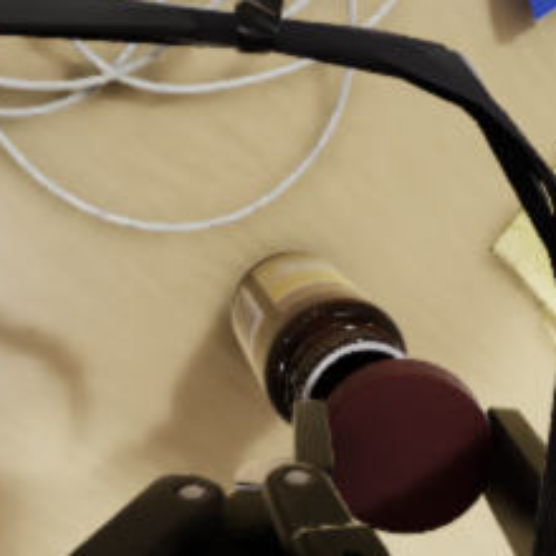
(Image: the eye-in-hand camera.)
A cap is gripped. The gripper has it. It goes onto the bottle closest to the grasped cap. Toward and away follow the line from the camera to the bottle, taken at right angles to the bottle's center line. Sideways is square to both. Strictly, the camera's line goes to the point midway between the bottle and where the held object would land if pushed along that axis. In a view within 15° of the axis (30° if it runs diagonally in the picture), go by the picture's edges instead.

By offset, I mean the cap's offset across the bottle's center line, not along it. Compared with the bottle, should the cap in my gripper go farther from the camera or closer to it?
It should go farther from the camera.
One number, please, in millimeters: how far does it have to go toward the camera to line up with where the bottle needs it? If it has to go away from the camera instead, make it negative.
-2.5 mm
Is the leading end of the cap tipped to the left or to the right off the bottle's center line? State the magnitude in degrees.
right, 8.4°
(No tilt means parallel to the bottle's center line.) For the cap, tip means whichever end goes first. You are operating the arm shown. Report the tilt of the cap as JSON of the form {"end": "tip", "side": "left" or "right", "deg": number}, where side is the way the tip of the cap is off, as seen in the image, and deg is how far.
{"end": "tip", "side": "right", "deg": 8.4}
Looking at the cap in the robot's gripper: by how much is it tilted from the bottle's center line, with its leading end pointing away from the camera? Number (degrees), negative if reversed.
12.4
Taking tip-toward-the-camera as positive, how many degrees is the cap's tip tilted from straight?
-12.4 degrees
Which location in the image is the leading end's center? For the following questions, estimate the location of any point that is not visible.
(399, 438)
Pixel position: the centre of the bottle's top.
(362, 401)
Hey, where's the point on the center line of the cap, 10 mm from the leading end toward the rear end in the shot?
(406, 456)
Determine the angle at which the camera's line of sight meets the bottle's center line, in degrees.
33.3°
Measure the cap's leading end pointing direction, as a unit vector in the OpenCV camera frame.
[0.05, -0.23, 0.97]
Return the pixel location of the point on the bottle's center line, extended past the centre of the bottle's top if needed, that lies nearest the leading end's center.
(399, 448)
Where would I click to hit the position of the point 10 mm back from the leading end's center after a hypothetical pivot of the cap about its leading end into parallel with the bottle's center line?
(416, 459)
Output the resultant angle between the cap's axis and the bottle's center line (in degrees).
15.0°
